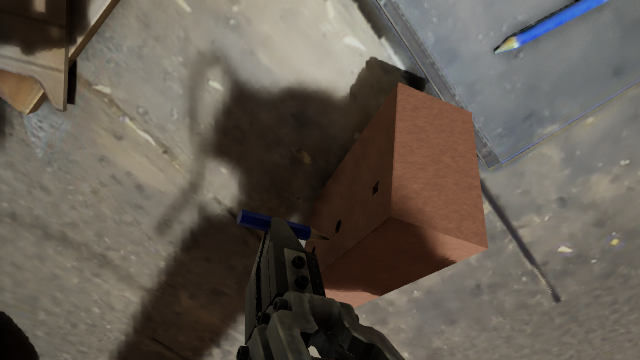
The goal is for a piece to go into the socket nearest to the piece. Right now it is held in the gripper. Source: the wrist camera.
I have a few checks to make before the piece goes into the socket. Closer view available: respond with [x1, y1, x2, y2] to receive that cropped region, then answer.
[270, 190, 370, 290]
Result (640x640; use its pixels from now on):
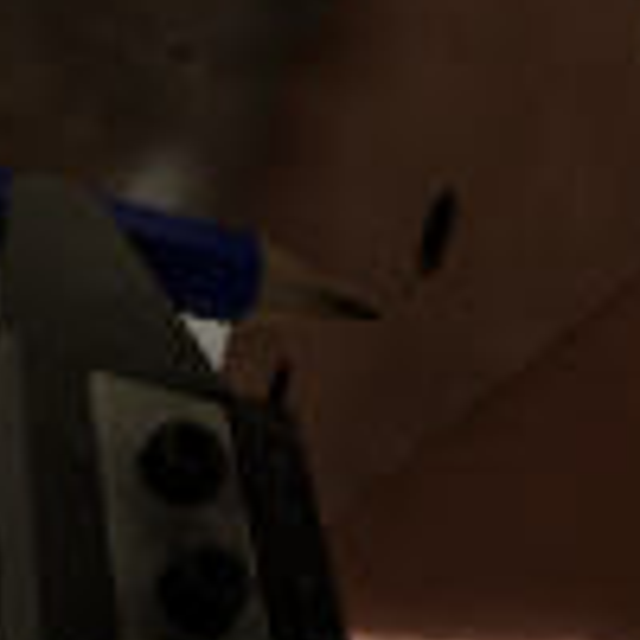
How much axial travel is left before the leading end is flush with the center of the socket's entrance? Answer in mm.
2.4 mm
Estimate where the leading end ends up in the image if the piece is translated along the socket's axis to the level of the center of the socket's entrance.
[402, 321]
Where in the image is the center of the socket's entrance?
[435, 234]
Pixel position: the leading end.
[376, 313]
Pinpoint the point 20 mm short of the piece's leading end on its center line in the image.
[174, 263]
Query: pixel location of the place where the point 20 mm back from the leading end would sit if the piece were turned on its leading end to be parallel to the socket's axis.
[160, 247]
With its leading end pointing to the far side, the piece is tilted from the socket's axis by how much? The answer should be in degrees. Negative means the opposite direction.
15.1
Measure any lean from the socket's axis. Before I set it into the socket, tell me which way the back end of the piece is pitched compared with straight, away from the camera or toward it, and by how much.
Toward the camera by 15.1°
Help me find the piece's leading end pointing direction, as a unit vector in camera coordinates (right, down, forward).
[0.85, 0.28, 0.43]
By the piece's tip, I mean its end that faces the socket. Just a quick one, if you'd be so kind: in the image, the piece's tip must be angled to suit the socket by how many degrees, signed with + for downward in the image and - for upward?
+2.3°
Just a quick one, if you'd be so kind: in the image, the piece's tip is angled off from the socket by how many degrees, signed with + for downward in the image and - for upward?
-2.3°
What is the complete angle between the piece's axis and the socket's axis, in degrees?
15.2°
